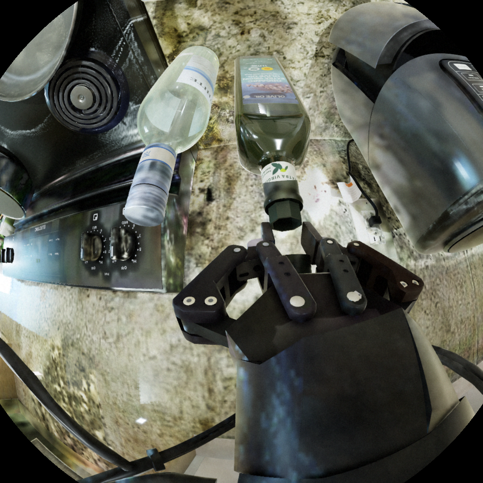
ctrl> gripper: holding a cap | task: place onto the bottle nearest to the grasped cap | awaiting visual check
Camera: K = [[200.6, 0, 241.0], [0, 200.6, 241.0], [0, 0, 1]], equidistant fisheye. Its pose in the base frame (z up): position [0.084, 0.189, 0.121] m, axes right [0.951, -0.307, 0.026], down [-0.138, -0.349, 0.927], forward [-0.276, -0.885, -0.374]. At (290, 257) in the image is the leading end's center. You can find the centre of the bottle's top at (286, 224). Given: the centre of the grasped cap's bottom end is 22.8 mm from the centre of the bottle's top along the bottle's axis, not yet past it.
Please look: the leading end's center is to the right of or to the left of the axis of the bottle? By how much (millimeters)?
Right, 0.3 mm

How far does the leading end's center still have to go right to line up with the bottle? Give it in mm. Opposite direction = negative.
-0.3

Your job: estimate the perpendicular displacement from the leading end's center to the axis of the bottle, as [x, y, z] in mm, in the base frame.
[0.3, 11.9, 0.0]

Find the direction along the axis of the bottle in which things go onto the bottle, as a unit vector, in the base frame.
[0.00, 0.00, -1.00]

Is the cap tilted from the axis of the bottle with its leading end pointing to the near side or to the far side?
Near side

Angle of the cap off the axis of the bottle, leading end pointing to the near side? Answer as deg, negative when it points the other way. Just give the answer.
8

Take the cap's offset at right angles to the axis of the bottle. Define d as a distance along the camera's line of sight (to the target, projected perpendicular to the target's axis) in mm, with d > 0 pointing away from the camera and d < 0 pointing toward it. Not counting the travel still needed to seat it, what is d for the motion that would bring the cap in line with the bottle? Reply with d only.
-11.9

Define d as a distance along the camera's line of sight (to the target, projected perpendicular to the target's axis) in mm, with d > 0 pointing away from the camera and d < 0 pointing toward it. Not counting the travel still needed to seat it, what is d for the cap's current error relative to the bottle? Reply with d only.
11.9

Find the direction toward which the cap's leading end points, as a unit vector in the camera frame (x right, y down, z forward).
[-0.03, -0.97, 0.24]

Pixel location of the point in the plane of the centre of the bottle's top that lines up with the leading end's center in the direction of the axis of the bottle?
(287, 230)
